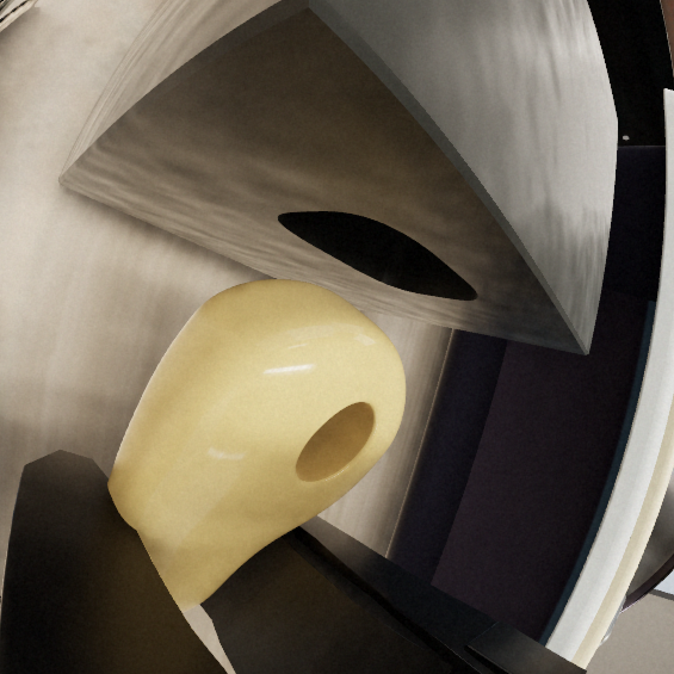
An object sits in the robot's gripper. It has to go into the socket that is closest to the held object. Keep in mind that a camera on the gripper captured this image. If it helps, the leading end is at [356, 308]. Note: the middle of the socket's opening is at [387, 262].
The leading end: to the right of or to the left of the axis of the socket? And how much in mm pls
Left, 1.8 mm
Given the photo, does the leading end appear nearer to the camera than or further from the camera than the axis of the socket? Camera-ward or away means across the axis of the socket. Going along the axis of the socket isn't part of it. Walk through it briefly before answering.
Leading end at [356, 308], socket at [387, 262]
Gap along the axis ≈ 7.4 mm
Pushed straight in, it lands at [377, 240]
Its miss has a component of 18.4 px nearer to the camera
Scale that way ≈ 2.29 px/mm
Offset = 18.4 / 2.29 = 8.0 mm
Answer: Nearer
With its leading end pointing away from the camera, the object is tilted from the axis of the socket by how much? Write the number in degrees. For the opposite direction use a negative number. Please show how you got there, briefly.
If it were straight, the object would be seen about 83° from end-on
It's seen about 90° from end-on
Its back end leans 90 - 83 = 7° further from the camera, so its leading end points nearer to the camera
Answer: -7
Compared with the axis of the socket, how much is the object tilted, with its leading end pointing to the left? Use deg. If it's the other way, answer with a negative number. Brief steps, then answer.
Leading end at [356, 308]
30 mm back along its center line: [205, 516]
If it were straight, that would be at [281, 570]
The difference has a component of 90.5 px to the left
At about 8.77 px/mm, that's 90.5 / 8.77 = 10.3 mm
Its back end leans asin(10.3 / 30) = 20° that way, so its leading end points to the right
Answer: -20
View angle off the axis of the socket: 76°
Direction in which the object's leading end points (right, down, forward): [0.60, -0.80, -0.01]
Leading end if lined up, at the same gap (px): [369, 320]
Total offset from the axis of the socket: 8.2 mm
